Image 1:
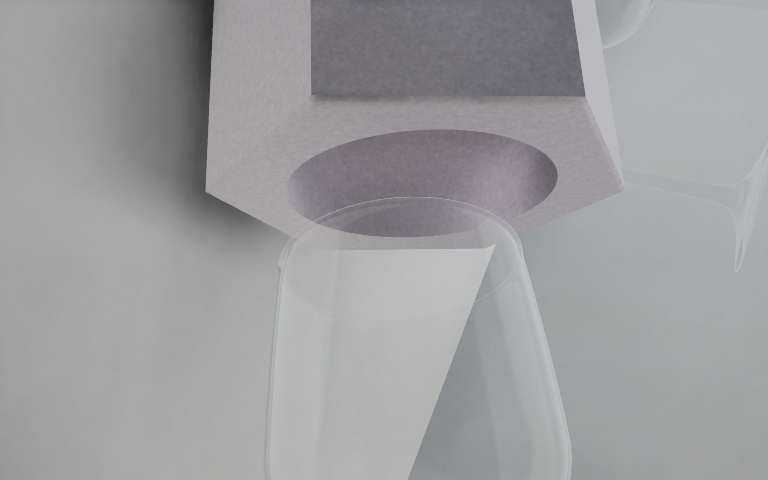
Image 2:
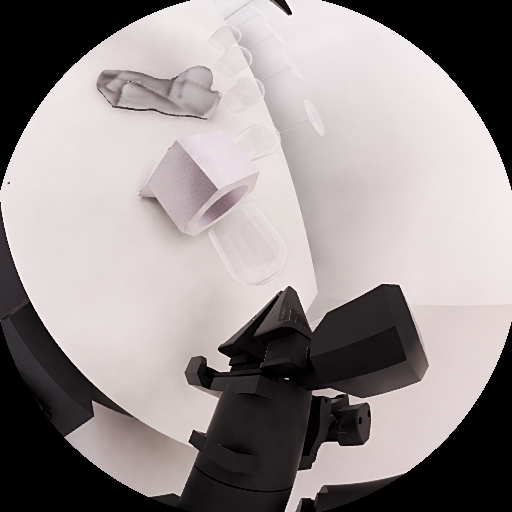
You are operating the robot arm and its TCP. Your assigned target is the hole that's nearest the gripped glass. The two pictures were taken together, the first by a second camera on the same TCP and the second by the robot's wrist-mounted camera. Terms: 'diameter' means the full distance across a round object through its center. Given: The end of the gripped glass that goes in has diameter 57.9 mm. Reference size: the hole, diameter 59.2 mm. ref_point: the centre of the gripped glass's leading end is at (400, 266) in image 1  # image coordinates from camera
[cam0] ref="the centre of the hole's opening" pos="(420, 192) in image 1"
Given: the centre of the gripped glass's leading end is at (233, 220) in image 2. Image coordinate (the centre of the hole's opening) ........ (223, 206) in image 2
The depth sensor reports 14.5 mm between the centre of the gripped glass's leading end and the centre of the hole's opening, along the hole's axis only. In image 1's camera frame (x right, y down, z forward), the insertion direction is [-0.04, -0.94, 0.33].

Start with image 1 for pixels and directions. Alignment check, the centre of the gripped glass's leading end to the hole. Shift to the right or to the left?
Right
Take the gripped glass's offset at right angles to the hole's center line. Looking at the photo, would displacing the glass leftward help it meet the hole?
No
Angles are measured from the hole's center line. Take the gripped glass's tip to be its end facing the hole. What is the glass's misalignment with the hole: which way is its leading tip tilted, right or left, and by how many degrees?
Left, 2 degrees
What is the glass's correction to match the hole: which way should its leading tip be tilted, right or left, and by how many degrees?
Right, 2 degrees
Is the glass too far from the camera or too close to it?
Too far from the camera, by 7.2 mm.
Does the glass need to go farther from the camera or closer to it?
Closer to the camera, by 7.2 mm.
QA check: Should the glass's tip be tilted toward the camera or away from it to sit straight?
The tip should be tilted 13° toward the camera.
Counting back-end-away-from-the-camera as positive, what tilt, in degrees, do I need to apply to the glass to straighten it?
13 degrees
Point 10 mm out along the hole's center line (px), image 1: (423, 235)
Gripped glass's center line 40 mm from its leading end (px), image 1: (413, 443)
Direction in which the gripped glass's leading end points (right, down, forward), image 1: [-0.05, -0.84, 0.54]
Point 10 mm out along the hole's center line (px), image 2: (229, 214)
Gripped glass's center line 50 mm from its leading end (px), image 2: (261, 264)
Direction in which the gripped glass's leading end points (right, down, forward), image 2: [-0.54, -0.83, 0.12]
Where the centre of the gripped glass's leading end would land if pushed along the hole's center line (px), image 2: (223, 208)
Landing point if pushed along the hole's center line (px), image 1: (397, 206)
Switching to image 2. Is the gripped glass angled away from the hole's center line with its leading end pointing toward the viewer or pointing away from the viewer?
Away
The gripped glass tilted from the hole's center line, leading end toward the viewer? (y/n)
No
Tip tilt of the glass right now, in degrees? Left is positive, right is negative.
-6°
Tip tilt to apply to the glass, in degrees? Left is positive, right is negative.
+6°
